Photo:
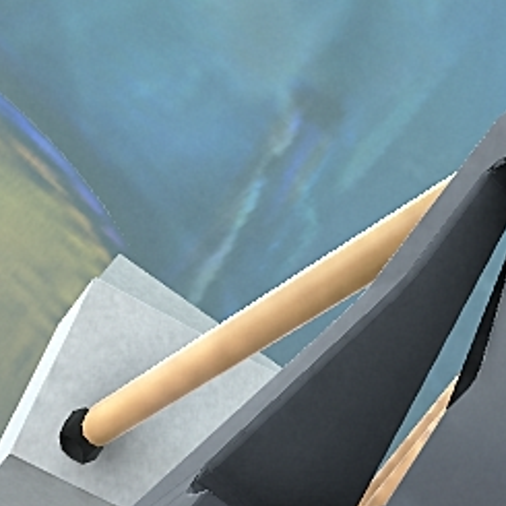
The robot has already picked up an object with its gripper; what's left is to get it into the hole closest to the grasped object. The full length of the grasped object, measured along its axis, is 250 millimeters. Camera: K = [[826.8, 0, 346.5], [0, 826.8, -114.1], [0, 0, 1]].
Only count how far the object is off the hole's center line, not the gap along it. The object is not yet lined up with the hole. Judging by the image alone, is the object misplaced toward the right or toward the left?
Toward the right
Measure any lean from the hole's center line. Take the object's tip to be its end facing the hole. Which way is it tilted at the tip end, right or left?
left
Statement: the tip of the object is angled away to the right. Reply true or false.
false
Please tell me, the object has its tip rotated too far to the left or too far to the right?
Too far to the left.
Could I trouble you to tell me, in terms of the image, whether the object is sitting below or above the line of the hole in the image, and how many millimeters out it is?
Above, 1.0 mm
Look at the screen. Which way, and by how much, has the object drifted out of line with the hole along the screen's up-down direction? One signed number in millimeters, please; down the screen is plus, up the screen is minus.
-1.0 mm
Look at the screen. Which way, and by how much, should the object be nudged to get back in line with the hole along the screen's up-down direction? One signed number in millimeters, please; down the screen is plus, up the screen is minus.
+1.0 mm
